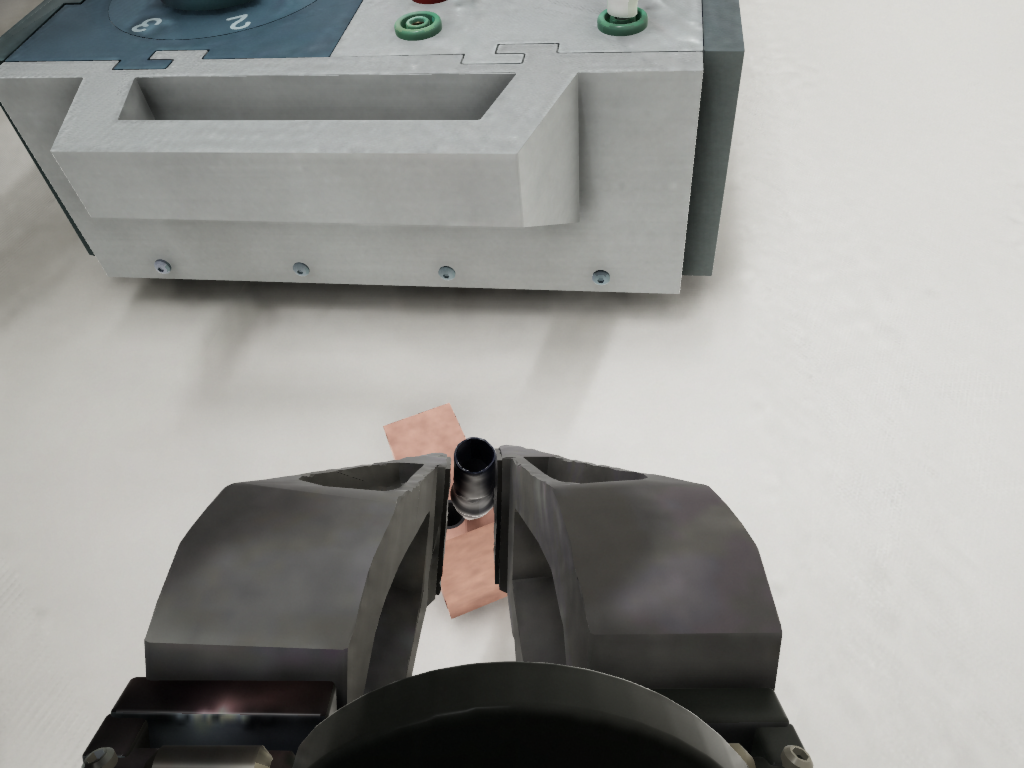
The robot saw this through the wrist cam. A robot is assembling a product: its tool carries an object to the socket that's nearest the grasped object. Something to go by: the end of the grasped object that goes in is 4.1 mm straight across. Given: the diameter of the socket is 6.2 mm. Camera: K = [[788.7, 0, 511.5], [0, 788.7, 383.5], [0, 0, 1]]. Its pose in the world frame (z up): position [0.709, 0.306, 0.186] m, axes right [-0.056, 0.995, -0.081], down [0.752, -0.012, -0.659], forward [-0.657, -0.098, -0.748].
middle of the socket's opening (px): [449, 514]
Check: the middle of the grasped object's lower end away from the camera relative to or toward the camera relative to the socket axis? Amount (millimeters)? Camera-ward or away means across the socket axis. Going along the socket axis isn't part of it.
toward, 1.7 mm
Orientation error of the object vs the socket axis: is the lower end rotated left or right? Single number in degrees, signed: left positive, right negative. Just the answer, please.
3.2
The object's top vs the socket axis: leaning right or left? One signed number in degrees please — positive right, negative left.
3.2
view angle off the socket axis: 33.3°
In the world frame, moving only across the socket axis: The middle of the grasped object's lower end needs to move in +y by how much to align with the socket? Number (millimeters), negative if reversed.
-4.7
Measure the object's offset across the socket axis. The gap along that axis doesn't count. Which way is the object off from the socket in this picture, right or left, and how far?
Right, 4.4 mm
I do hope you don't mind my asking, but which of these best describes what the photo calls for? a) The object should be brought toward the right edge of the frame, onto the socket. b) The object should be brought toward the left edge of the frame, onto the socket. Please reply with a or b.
b
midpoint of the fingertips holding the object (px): [473, 475]
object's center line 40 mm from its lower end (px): [471, 456]
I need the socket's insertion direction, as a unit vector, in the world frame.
[0.00, 0.00, -1.00]
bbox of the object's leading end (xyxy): [461, 505, 477, 521]
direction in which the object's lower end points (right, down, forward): [-0.06, 0.40, 0.91]
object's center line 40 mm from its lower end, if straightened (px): [443, 397]
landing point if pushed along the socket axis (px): [470, 515]
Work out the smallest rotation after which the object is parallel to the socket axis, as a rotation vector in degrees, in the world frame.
[9, -17, 0]
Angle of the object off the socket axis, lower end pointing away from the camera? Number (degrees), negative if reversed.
19.1
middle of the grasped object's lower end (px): [469, 513]
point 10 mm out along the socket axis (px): [443, 489]
